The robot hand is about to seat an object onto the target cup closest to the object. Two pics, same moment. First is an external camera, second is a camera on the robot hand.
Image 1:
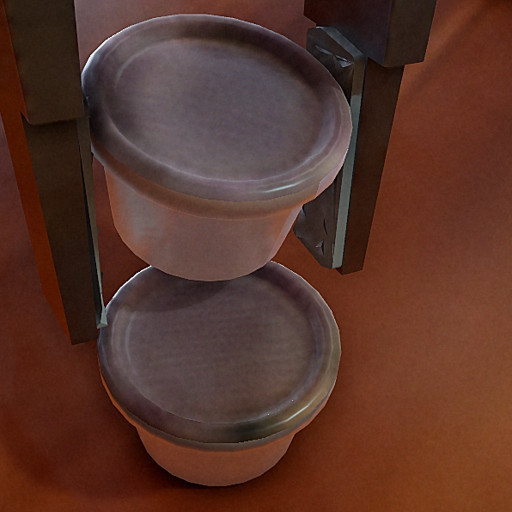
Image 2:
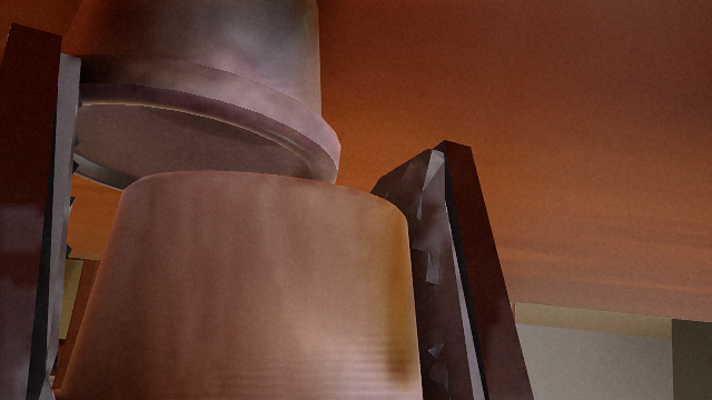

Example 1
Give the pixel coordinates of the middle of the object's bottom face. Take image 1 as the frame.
(199, 216)

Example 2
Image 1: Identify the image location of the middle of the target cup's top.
(220, 335)

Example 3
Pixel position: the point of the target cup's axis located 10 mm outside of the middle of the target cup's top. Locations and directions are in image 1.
(221, 296)

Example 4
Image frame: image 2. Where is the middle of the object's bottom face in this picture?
(268, 202)

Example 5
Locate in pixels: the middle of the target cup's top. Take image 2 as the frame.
(179, 163)

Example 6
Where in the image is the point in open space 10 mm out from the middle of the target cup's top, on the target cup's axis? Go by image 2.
(164, 237)

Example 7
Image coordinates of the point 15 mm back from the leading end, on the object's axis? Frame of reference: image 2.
(253, 343)

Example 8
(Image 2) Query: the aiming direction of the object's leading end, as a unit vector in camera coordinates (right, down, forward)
[0.08, -0.98, 0.20]

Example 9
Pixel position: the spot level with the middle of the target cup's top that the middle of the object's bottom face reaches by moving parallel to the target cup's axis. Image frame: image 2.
(278, 133)

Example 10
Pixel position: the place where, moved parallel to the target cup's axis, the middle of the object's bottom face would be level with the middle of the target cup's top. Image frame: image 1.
(199, 250)

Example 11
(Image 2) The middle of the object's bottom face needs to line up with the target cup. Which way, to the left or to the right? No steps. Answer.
Left

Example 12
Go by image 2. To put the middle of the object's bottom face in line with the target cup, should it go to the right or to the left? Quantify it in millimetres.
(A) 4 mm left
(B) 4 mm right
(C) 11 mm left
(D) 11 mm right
C

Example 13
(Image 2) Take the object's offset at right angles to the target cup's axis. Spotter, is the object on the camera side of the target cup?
Yes

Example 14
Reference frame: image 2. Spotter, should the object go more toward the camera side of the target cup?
No

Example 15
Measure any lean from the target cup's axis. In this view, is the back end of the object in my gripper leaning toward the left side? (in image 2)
No

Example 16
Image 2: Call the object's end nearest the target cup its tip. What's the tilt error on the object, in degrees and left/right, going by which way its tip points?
3° left

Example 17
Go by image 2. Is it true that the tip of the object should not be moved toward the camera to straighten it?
Yes

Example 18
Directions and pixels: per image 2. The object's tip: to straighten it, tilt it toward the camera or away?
Away, by 6°.

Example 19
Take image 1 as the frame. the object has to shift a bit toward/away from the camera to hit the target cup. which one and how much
toward, 19 mm

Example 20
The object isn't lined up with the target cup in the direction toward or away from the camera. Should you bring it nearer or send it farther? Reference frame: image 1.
Nearer
